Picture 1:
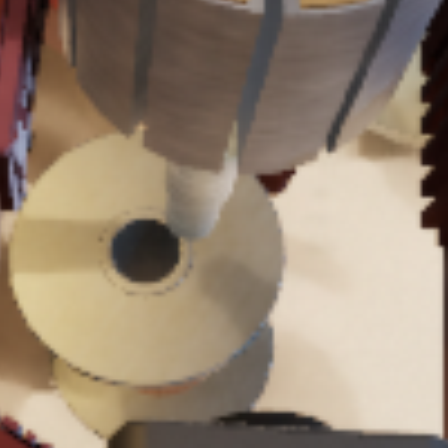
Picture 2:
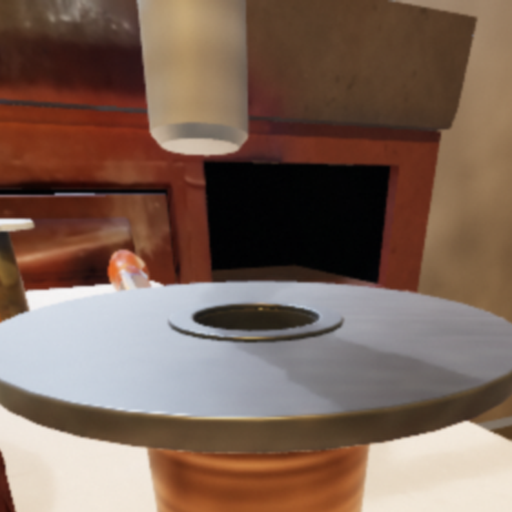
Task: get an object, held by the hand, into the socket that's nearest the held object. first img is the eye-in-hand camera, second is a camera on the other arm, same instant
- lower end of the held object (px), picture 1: (190,217)
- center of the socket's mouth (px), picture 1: (145,250)
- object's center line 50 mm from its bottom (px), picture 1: (214,106)
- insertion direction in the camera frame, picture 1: [-0.08, 0.53, 0.84]
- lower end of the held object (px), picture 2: (200,147)
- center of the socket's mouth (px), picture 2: (256,315)
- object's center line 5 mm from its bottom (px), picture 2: (197,84)
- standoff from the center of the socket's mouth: 14.9 mm
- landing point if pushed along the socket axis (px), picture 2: (211,302)
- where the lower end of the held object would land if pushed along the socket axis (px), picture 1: (192,246)
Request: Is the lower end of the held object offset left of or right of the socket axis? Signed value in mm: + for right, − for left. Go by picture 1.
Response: 9.2
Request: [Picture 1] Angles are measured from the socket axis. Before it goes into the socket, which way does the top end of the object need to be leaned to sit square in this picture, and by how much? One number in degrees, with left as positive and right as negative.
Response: 5.2°
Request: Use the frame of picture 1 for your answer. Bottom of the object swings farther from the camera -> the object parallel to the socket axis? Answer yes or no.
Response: no
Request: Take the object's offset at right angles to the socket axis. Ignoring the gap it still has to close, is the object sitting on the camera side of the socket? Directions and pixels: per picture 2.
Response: No
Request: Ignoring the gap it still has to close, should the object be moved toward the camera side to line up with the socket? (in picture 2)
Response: Yes
